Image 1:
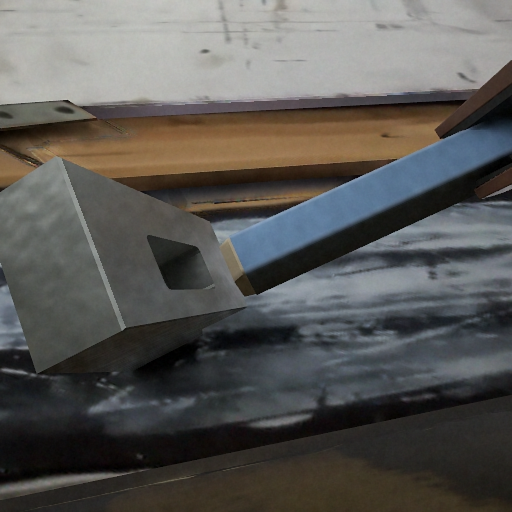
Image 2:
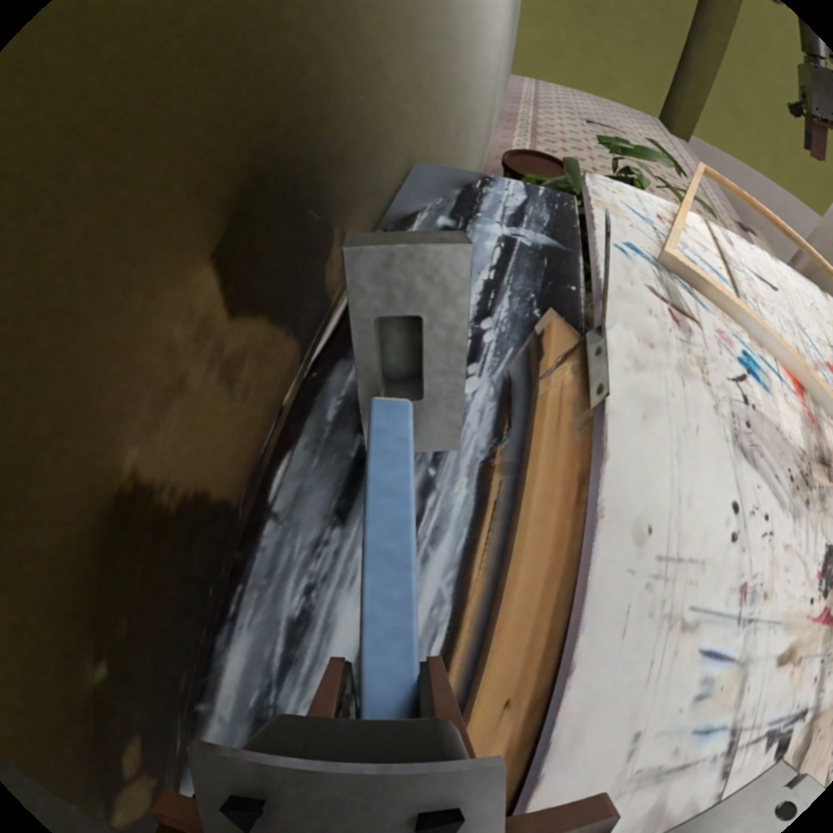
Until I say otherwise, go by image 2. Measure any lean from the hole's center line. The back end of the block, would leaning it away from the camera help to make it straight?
No
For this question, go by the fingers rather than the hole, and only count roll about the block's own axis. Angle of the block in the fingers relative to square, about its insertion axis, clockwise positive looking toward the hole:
+6°
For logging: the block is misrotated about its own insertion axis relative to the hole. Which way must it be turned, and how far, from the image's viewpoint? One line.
counterclockwise 8 degrees
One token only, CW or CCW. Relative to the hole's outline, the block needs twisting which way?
CCW
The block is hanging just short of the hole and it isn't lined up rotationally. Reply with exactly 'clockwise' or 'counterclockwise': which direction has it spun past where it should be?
clockwise
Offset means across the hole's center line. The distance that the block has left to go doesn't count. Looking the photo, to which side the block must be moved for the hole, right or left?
Right
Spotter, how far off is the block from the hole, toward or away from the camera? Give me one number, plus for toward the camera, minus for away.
-24.5 mm
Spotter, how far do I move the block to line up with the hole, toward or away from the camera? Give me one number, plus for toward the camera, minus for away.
+24.5 mm
